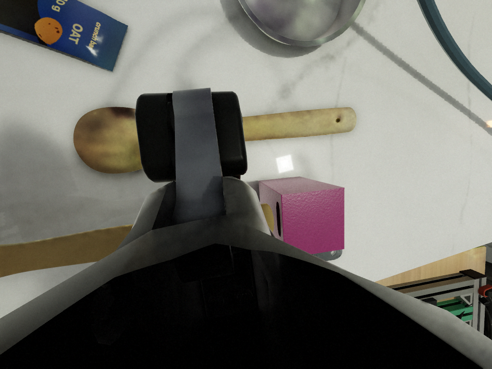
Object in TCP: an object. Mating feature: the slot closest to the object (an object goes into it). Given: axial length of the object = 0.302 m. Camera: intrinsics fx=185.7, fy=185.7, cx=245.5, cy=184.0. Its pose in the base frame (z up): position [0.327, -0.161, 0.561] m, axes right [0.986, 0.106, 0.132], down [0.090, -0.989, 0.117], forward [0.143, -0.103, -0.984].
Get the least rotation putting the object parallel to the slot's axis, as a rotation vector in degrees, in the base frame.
[0, 1, -2]

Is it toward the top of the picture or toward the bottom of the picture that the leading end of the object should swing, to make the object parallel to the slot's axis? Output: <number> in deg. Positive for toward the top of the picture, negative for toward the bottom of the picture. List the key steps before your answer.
Leading end at (273, 218)
50 mm back along its center line: (205, 229)
If it were straight, that would be at (205, 227)
The difference has a component of 1.6 px toward the bottom of the picture
At about 1.42 px/mm, that's 1.6 / 1.42 = 1.1 mm
Its rear end leans asin(1.1 / 50) = 1° that way, so its leading end points toward the top of the picture
Answer: -1

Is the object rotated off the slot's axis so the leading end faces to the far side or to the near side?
Near side

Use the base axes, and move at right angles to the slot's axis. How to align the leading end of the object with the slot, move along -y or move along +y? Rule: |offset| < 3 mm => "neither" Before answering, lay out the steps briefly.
Move toward the bottom of the picture ≈ 0.7 mm, along [0.18, -0.93, 0.33]
Move to the far side ≈ 3.3 mm, along [0.06, -0.32, -0.94]
y: 0.7 × -0.93 + 3.3 × -0.32 = -1.7 mm
Answer: neither

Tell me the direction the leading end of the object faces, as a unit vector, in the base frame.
[0.97, 0.23, 0.02]

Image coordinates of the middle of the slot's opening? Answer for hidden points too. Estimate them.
(278, 219)

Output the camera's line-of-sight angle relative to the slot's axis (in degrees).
75°

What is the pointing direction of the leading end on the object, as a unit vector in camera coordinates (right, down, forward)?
[0.99, -0.13, 0.09]

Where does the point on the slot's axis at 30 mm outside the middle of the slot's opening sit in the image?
(239, 224)

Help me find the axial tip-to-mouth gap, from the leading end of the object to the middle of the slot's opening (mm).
5.0 mm

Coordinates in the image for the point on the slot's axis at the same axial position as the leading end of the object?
(272, 219)

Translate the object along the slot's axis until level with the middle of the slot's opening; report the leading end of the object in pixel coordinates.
(279, 218)

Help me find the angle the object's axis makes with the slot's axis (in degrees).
2°
